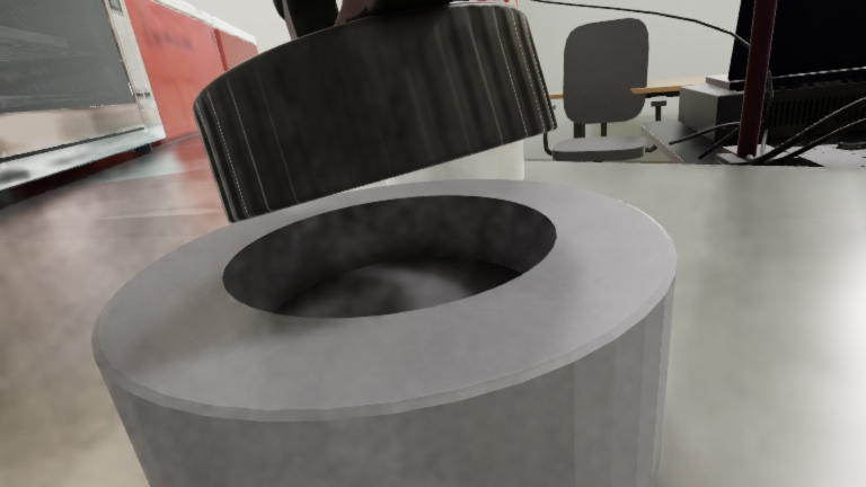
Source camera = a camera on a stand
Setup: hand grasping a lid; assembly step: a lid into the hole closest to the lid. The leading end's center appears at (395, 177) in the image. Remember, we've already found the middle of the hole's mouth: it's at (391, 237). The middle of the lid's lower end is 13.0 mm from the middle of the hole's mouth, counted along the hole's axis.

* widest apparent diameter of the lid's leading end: 343 px
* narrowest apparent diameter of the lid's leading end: 6 px
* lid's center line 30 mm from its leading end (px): (353, 34)
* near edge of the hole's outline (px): (399, 313)
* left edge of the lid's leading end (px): (237, 223)
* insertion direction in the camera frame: [0.11, 0.93, 0.34]
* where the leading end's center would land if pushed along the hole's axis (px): (403, 234)
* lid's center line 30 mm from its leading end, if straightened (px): (374, 24)
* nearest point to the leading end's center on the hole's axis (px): (383, 180)

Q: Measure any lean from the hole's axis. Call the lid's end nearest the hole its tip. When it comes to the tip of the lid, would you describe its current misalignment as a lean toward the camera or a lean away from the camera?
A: Toward

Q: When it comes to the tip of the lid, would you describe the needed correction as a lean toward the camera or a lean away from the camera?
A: Away

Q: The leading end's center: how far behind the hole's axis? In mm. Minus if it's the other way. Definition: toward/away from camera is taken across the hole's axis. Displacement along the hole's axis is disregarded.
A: 2

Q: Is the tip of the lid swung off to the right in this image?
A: Yes.

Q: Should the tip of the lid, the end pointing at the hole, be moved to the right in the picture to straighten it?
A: No
